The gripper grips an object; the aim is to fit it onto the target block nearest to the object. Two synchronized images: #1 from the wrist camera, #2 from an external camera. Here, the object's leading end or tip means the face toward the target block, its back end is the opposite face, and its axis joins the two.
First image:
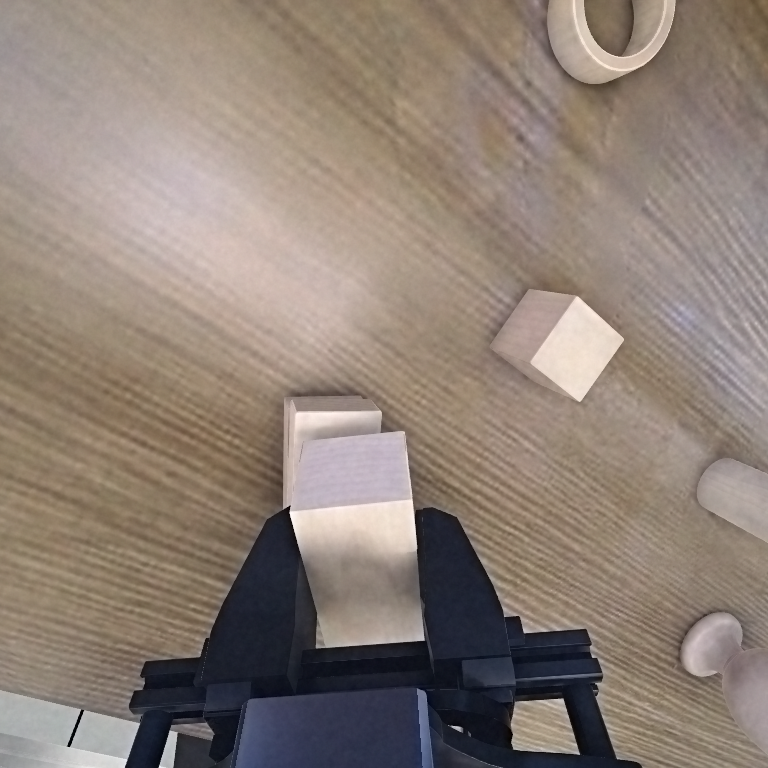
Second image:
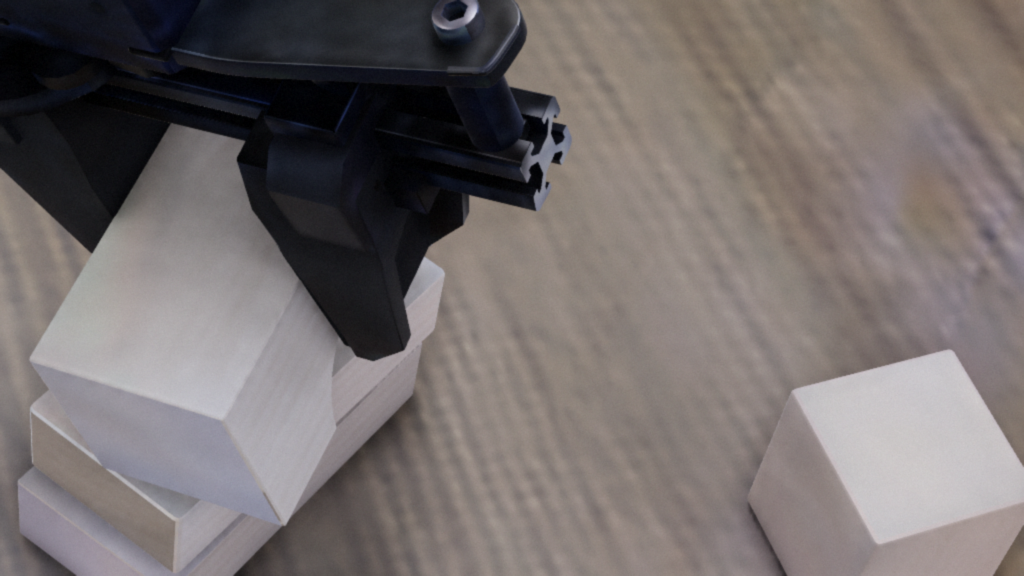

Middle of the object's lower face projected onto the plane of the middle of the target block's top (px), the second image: [287, 363]
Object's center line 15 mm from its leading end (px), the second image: [262, 255]
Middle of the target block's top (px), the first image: [334, 497]
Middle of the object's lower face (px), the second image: [292, 313]
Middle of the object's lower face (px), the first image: [366, 513]
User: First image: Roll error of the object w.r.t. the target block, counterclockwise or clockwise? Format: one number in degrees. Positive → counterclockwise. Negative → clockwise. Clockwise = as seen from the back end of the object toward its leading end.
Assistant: 13
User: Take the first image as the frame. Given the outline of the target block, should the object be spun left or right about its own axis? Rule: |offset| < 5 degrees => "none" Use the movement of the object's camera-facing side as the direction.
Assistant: Right
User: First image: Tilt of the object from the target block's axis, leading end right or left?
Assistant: Right
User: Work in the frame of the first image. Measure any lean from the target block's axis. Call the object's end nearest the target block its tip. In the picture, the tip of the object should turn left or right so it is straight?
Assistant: left
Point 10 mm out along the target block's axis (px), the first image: [340, 512]
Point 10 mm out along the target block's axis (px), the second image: [249, 293]
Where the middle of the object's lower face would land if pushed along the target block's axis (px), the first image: [357, 496]
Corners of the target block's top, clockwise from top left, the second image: [23, 404], [304, 169], [450, 270], [179, 523]
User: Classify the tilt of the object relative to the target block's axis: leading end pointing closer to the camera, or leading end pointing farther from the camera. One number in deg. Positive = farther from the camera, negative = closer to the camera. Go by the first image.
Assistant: -9
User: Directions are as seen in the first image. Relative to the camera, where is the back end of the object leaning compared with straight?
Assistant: Away from the camera
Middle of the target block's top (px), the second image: [245, 334]
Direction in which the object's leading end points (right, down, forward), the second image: [0.19, 0.54, 0.82]
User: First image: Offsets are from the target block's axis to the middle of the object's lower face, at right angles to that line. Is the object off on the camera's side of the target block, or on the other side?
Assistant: the other side
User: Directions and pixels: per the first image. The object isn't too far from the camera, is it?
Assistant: Yes, it is.
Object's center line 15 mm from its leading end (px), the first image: [366, 550]
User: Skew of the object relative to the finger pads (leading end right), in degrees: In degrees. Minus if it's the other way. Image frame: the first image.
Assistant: -1
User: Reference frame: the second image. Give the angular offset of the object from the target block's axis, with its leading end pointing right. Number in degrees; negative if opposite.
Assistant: 19
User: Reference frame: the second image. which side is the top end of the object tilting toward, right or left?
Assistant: left
